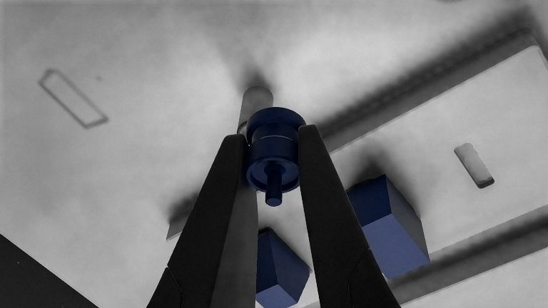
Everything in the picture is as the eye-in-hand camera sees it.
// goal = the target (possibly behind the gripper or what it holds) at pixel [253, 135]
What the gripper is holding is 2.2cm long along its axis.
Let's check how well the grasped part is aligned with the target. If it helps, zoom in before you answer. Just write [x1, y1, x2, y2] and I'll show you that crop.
[180, 50, 360, 230]
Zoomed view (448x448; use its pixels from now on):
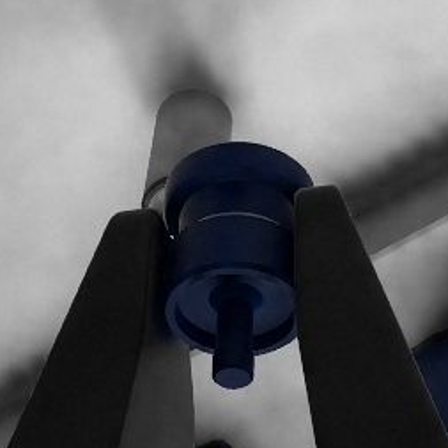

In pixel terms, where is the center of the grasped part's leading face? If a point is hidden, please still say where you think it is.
(240, 193)

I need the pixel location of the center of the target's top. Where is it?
(183, 212)

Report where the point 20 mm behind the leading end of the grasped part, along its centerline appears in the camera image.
(233, 357)

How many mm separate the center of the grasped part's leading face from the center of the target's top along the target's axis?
2.0 mm

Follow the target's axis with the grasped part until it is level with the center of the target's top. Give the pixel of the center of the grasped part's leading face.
(240, 181)

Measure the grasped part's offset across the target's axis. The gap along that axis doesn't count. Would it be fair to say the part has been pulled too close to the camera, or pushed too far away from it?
pulled

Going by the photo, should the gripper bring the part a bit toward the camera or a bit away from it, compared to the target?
A bit away from the camera, 4.4 mm.

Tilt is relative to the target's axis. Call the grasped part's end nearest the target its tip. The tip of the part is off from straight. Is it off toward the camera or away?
toward

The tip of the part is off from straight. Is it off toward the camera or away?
toward

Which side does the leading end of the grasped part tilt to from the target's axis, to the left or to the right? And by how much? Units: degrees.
left, 2°

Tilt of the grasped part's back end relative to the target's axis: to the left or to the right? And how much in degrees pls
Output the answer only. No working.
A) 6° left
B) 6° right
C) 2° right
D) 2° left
C

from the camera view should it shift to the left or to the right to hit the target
to the left

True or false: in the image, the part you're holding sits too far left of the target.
False
